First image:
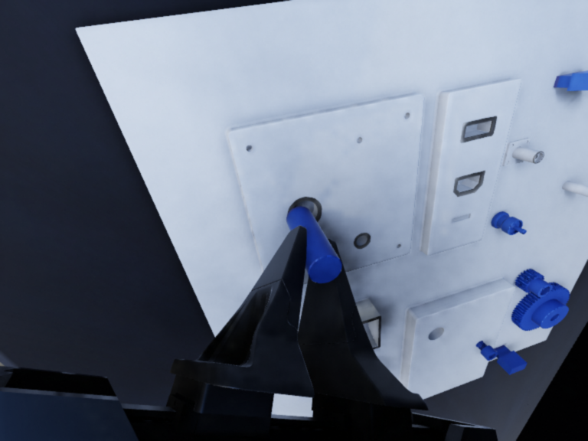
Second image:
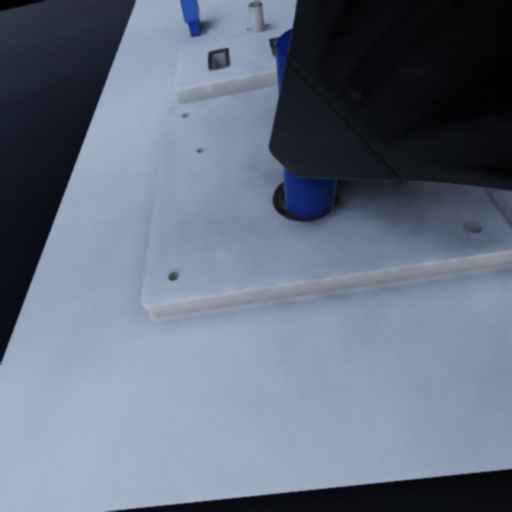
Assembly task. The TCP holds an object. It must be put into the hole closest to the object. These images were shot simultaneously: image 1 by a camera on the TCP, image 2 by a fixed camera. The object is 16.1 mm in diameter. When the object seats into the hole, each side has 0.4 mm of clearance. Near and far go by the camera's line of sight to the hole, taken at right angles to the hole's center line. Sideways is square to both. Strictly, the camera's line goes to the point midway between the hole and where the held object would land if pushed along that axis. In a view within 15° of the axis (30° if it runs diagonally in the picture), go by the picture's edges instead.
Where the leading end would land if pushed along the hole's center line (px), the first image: (298, 216)
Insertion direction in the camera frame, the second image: [0.15, 0.57, 0.81]
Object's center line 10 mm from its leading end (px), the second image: (310, 180)
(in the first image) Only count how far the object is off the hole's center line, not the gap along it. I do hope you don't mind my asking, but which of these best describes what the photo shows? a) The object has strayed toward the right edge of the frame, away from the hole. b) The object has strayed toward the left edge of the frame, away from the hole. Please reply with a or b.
b
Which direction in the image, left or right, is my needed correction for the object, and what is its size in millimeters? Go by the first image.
Right, 4 mm
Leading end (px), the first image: (299, 217)
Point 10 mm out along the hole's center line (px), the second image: (303, 174)
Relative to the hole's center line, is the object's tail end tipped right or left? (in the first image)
Left
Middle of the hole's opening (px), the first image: (304, 213)
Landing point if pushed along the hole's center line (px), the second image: (309, 205)
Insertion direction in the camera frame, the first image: [-0.24, -0.45, 0.86]
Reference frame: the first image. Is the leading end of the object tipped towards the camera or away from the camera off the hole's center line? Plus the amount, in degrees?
Towards, 1°
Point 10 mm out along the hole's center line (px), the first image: (309, 221)
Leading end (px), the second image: (309, 202)
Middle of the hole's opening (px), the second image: (304, 197)
